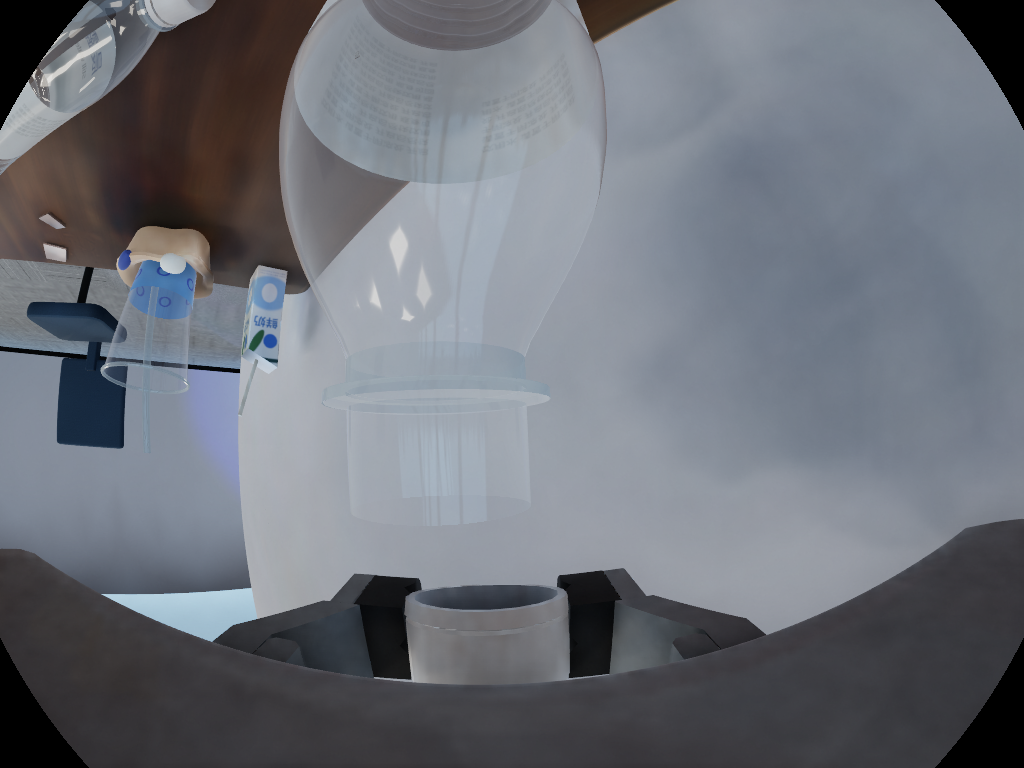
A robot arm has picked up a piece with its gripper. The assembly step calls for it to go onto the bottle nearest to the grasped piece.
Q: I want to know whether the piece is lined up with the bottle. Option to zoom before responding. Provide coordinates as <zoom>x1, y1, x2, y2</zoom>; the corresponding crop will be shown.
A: <zoom>320, 330, 720, 730</zoom>
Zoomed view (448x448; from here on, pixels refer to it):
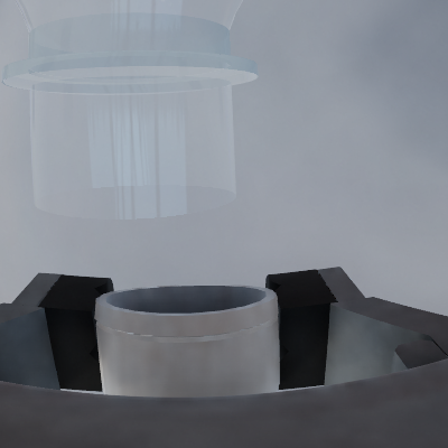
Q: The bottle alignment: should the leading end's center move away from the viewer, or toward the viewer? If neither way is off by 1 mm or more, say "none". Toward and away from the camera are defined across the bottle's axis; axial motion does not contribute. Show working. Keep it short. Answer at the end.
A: Leading end at (186, 297), bottle at (130, 87)
Gap along the axis ≈ 35.2 mm
Pushed straight on, it lands at (175, 94)
Its miss has a component of 8.3 px away from the viewer
Scale that way ≈ 0.53 px/mm
Offset = 8.3 / 0.53 = 15.7 mm
So: Toward
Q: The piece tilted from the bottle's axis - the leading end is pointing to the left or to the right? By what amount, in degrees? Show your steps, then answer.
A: Leading end at (186, 297)
10 mm back along its center line: (188, 350)
If it were straight, that would be at (189, 346)
The difference has a component of 1.6 px to the left
At about 5.74 px/mm, that's 1.6 / 5.74 = 0.3 mm
Its rear end leans asin(0.3 / 10) = 2° that way, so its leading end points to the right
So: 2° right
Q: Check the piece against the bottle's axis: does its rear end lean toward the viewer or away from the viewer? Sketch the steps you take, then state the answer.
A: If it were straight, the piece would be seen about 112° from end-on
It's seen about 100° from end-on
Its rear end leans 112 - 100 = 12° toward the viewer, so its leading end points away from the viewer
So: Toward
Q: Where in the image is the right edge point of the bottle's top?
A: (254, 83)
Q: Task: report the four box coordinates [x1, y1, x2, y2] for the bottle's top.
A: [4, 71, 256, 96]
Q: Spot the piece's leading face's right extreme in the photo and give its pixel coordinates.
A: (275, 290)
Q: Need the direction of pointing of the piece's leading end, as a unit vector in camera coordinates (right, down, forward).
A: [-0.05, -0.94, 0.35]
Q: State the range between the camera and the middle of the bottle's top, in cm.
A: 5.8 cm
